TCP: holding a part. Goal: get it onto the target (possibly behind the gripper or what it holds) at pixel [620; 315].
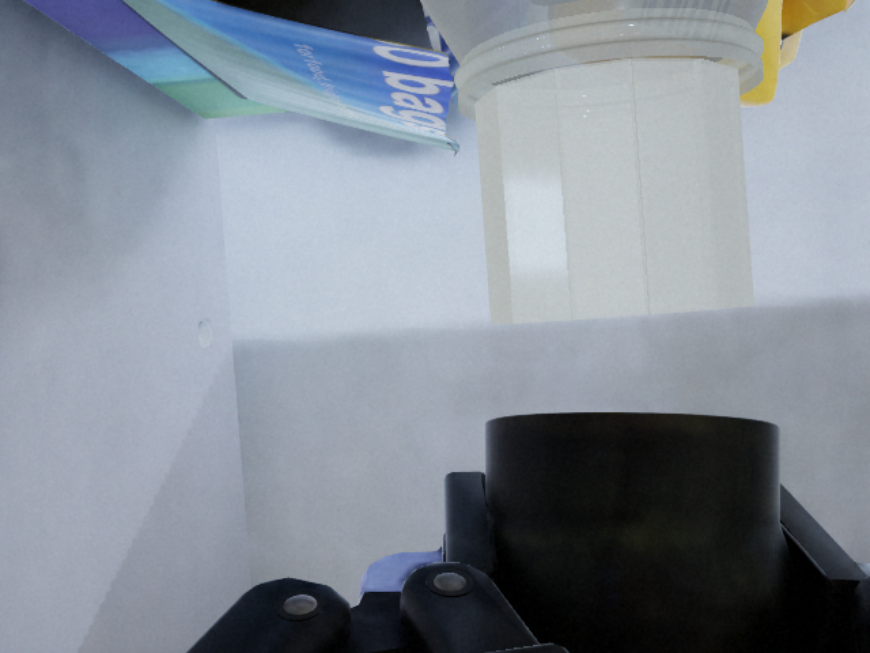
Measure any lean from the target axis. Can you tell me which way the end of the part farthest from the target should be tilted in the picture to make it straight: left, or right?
Right
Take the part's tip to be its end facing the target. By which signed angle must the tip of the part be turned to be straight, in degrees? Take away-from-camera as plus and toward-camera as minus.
-12°
